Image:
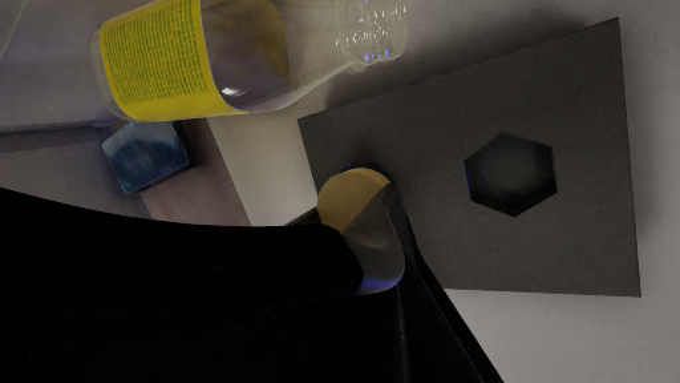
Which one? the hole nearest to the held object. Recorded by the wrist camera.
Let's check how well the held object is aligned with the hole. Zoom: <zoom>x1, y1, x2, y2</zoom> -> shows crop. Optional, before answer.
<zoom>300, 130, 450, 280</zoom>
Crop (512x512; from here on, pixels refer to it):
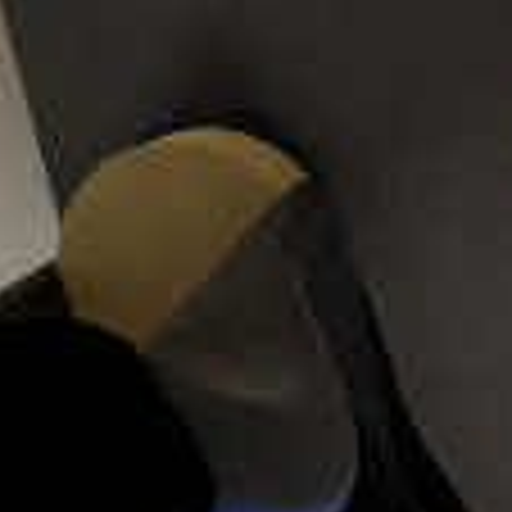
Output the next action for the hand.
Tilt the held object's tail end 7° left and 7° down in the image, pivoting on its leading end. Shift the held object 4.3 mm left. Then slide it straight in.
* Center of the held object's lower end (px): [212, 251]
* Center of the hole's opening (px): [220, 219]
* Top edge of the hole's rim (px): [223, 102]
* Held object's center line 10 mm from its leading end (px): [187, 269]
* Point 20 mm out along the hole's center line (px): [154, 264]
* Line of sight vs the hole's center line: 30°
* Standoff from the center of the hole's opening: 12.3 mm
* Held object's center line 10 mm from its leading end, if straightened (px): [177, 277]
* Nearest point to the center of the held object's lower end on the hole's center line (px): [182, 246]
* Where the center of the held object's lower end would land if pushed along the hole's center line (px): [249, 224]
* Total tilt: 10°
